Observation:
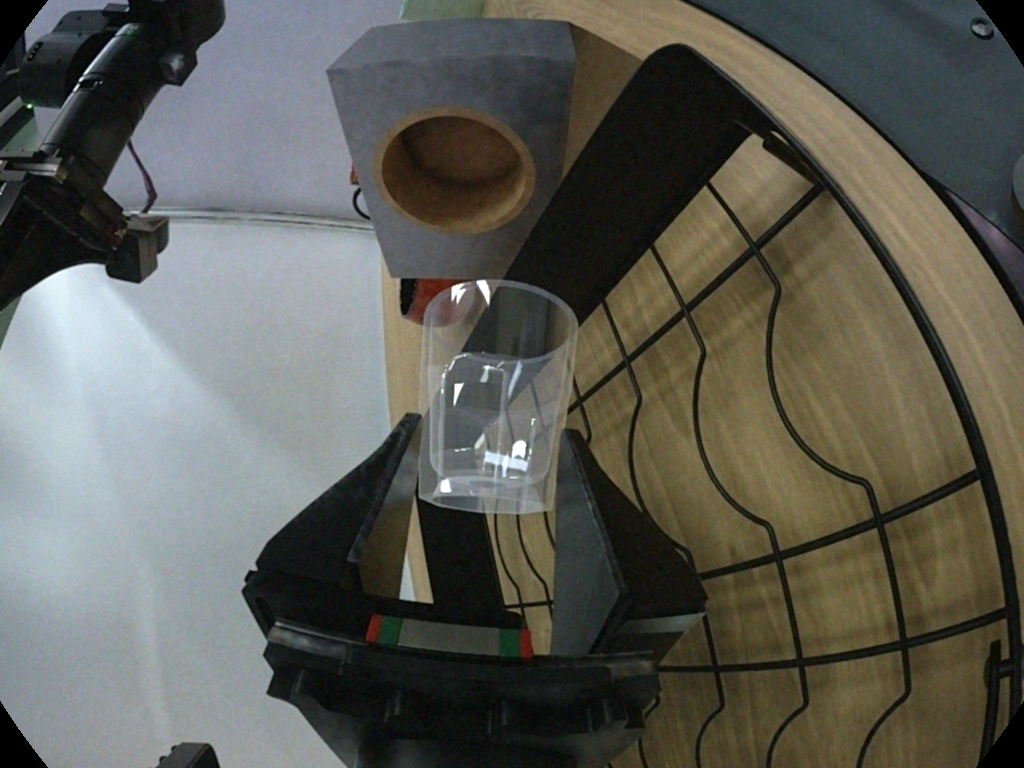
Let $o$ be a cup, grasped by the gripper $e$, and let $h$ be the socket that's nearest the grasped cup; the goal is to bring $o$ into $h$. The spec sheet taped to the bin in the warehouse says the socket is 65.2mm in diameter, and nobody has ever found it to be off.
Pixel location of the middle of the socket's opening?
(452, 177)
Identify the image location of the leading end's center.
(500, 328)
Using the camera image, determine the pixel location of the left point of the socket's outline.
(381, 171)
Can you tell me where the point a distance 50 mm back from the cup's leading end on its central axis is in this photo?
(490, 444)
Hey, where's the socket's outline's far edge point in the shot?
(448, 227)
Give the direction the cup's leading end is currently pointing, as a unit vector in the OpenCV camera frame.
[0.06, -0.91, 0.41]
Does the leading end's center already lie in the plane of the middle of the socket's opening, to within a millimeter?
no
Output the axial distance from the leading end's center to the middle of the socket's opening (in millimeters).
59.8 mm
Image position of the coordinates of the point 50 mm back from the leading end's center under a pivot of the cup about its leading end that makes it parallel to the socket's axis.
(492, 443)
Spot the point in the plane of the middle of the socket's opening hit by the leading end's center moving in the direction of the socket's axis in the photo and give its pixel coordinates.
(508, 228)
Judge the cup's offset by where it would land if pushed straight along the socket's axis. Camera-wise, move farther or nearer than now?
Nearer
